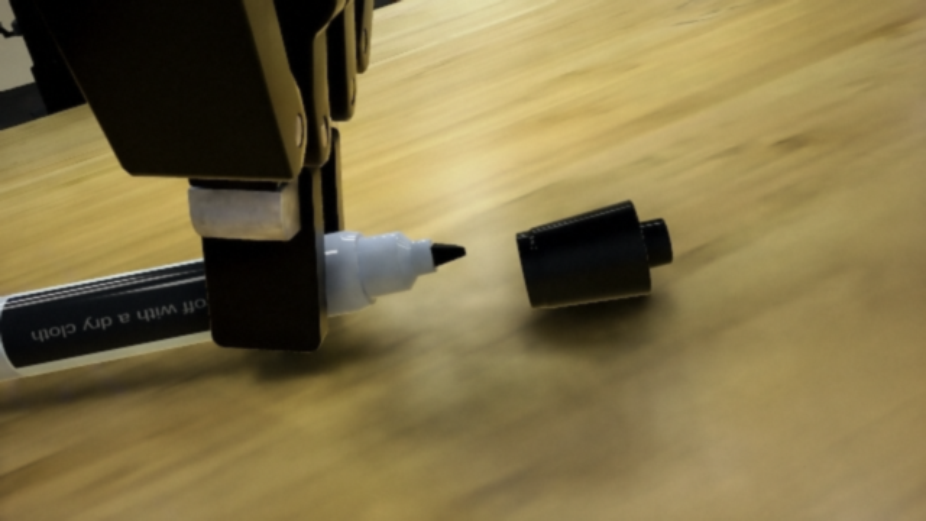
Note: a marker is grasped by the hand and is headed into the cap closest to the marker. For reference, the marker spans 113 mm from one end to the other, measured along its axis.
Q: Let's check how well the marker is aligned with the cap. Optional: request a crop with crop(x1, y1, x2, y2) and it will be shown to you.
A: crop(260, 60, 560, 360)
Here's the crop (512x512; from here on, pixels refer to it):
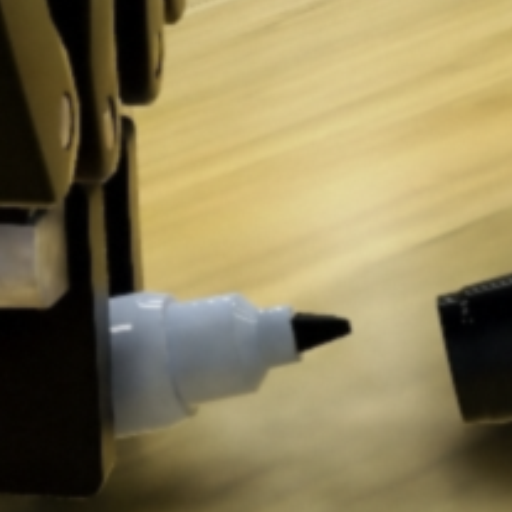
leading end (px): (352, 323)
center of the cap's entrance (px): (449, 361)
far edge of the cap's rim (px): (450, 360)
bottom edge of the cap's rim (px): (462, 417)
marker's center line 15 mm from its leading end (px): (227, 347)
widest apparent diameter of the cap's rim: 114 px
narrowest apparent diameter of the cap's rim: 3 px
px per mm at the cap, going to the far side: 0.3
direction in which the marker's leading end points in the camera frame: [0.97, -0.19, -0.16]
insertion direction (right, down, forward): [0.97, -0.21, -0.08]
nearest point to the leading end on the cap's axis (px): (363, 379)
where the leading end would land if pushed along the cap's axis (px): (437, 305)
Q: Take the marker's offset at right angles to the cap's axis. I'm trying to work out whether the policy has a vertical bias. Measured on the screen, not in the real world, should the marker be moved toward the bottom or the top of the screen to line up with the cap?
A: Bottom
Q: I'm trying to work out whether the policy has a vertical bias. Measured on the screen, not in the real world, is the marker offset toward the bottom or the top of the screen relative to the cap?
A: Top
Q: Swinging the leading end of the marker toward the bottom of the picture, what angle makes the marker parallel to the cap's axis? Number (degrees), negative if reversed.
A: -1
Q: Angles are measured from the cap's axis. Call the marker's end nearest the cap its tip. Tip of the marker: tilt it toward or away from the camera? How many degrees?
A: Away, 5°
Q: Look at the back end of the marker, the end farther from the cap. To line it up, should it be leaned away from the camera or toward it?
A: Toward it
